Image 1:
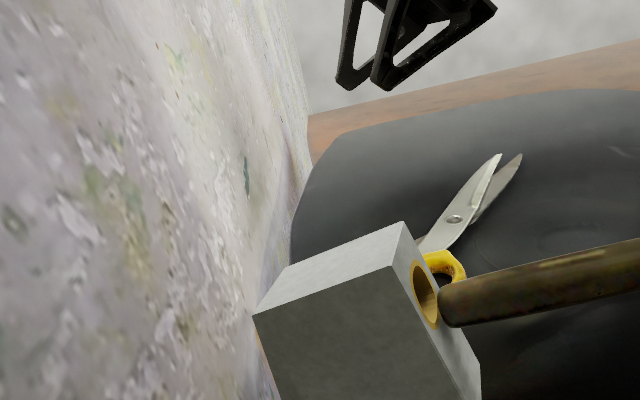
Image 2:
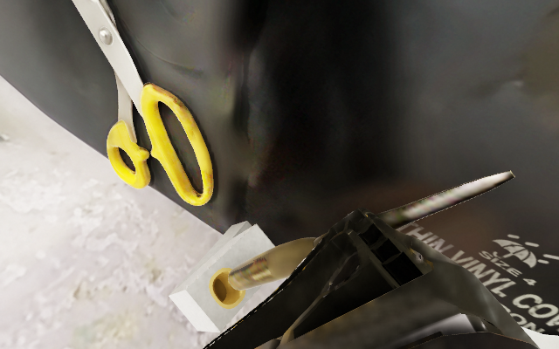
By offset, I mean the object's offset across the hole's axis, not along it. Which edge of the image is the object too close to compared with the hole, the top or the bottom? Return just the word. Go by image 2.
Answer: top
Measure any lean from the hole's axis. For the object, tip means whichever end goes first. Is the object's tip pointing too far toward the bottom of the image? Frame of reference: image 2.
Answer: Yes
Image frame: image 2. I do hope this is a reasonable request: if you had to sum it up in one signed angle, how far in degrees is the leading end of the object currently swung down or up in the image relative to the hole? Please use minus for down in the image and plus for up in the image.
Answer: -2°
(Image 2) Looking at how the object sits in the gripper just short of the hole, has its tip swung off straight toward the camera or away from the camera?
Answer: Its tip has swung 4° toward the camera.
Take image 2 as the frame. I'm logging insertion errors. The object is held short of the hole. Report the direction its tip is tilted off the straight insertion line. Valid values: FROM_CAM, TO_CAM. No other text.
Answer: TO_CAM
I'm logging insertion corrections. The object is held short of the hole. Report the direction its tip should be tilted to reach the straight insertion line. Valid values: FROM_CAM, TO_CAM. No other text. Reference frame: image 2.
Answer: FROM_CAM
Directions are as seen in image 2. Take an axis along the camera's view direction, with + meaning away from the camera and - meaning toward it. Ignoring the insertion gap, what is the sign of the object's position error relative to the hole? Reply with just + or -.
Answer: +
